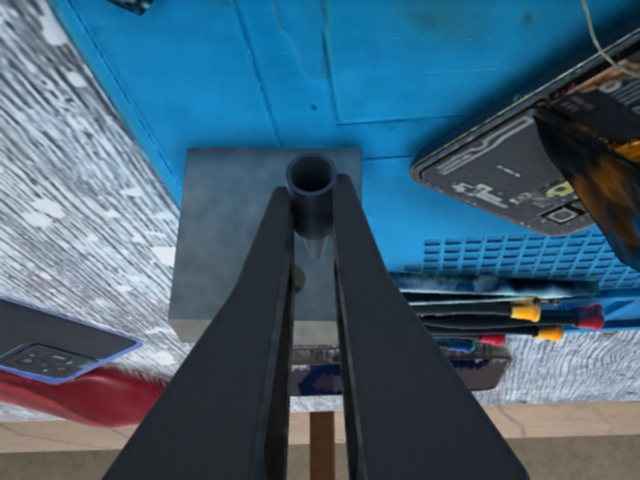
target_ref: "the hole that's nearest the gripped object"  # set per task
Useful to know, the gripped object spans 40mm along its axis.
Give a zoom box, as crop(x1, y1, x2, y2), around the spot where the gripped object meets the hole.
crop(200, 160, 400, 360)
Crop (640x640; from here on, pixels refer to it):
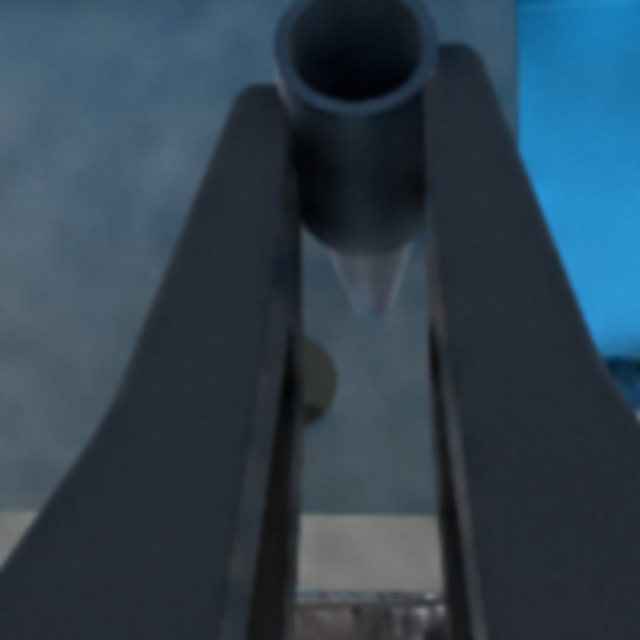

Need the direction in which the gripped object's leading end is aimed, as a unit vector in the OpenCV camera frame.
[0.01, 0.43, 0.90]

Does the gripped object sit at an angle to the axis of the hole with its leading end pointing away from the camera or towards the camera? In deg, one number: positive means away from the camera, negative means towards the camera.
0

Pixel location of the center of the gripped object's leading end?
(373, 306)

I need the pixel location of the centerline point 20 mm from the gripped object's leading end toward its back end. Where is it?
(368, 189)

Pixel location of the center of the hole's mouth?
(282, 381)

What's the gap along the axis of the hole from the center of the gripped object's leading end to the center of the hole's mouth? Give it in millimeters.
24.2 mm

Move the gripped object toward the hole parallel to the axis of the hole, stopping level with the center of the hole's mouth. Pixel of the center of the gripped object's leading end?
(380, 420)

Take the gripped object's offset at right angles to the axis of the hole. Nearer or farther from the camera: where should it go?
farther

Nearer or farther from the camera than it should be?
nearer

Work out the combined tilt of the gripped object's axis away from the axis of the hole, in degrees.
0
